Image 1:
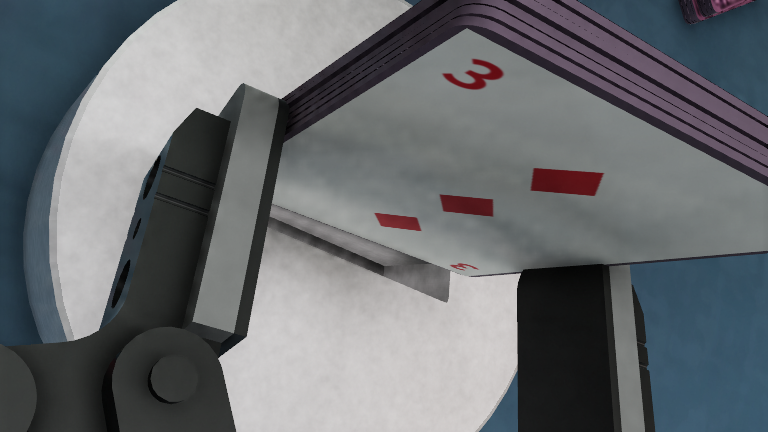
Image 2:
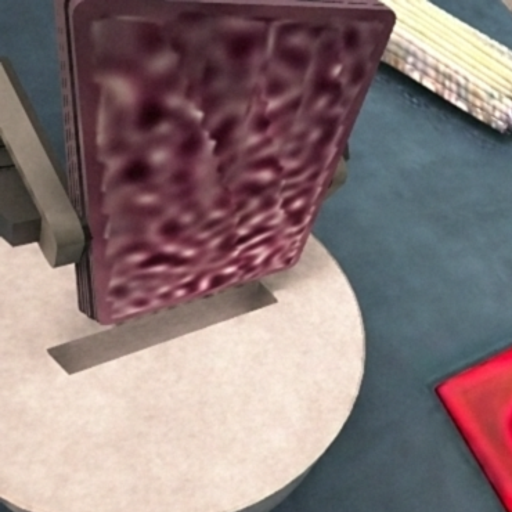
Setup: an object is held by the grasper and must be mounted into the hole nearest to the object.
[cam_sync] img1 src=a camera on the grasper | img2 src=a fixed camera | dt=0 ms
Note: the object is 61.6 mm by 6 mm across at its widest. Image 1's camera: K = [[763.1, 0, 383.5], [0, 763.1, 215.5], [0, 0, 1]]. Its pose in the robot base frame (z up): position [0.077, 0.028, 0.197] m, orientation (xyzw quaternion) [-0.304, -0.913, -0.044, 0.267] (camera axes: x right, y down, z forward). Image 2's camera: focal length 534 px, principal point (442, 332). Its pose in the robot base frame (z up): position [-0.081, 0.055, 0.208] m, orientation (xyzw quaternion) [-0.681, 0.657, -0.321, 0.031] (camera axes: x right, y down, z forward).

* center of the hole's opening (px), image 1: (341, 235)
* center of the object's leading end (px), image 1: (349, 218)
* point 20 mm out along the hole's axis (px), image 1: (387, 229)
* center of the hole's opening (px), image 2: (174, 323)
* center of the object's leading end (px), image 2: (198, 289)
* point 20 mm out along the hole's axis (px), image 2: (174, 289)
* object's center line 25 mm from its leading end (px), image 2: (209, 237)
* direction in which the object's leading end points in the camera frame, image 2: [-0.45, 0.49, 0.75]
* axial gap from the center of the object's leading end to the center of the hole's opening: 15.8 mm
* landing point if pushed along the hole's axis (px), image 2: (197, 315)
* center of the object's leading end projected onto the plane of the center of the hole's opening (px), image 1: (315, 224)

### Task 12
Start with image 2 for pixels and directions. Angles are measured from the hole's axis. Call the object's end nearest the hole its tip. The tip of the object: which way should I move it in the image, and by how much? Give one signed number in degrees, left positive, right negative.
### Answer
-4°

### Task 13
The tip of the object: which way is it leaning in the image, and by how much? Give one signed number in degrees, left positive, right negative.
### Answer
4°

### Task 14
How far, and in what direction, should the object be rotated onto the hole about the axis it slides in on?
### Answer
2 degrees clockwise

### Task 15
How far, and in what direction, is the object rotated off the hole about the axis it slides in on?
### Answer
2 degrees counterclockwise

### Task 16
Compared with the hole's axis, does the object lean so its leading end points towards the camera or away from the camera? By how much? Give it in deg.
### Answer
2° towards

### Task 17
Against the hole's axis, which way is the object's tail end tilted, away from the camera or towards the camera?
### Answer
away

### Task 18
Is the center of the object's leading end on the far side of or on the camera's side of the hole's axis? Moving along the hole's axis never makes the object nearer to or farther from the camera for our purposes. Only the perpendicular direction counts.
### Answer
far side
